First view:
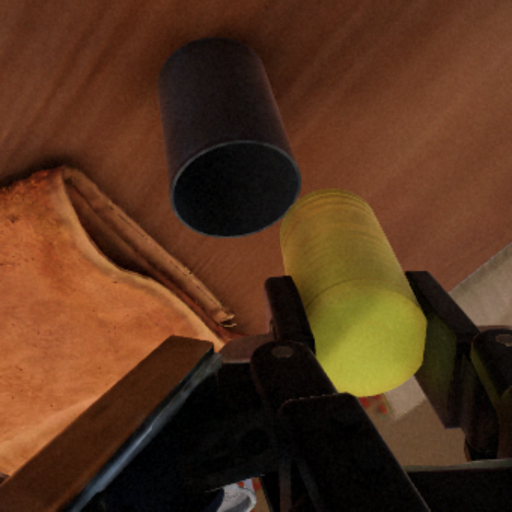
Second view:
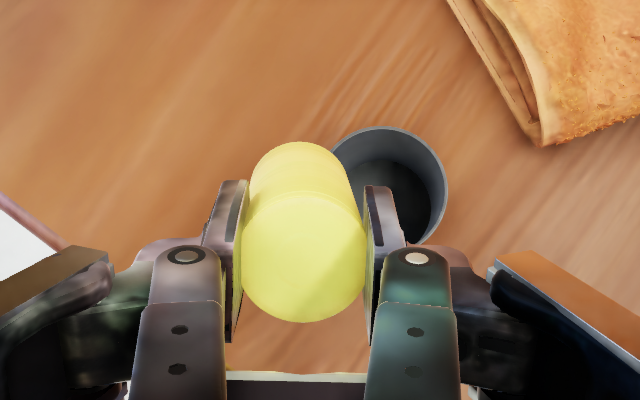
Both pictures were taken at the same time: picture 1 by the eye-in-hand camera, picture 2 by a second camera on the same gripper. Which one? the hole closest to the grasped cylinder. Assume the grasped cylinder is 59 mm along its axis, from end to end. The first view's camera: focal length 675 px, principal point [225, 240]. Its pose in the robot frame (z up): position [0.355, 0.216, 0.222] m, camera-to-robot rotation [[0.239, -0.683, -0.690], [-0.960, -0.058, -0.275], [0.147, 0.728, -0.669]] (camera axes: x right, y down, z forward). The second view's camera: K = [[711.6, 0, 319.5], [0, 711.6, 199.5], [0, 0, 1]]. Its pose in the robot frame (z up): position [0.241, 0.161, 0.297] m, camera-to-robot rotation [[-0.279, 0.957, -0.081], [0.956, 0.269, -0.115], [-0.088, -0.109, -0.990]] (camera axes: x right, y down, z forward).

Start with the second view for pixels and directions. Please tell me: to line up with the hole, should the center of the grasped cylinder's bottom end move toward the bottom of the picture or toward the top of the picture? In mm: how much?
2.8 mm up
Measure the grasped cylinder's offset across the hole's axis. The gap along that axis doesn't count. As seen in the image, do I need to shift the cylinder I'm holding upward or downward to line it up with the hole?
upward
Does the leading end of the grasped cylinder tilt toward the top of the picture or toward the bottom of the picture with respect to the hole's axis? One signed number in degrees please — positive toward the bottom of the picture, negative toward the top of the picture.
-22
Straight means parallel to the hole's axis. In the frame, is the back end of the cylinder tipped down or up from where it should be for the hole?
down
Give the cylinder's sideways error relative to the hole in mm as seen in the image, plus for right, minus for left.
-24.3 mm
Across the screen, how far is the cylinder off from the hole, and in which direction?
24.3 mm to the left
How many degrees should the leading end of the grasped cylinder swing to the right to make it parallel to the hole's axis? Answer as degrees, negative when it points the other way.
7
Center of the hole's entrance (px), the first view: [236, 192]
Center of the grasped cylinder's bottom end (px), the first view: [328, 233]
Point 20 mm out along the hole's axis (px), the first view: [246, 236]
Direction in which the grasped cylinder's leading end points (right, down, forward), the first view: [0.00, -0.43, 0.90]
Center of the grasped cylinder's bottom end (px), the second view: [299, 190]
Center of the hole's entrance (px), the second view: [381, 190]
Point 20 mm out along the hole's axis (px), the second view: [381, 182]
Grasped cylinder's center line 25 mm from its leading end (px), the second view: [300, 215]
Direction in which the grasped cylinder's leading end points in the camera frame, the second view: [-0.04, -0.28, 0.96]
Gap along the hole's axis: 25.7 mm
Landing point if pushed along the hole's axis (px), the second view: [308, 199]
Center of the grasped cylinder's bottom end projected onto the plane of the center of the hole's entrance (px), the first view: [308, 177]
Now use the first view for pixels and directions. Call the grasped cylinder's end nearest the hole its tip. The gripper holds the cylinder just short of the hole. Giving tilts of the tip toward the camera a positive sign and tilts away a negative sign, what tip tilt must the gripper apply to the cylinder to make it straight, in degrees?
+23°
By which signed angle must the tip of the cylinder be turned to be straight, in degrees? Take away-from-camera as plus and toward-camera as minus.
-23°
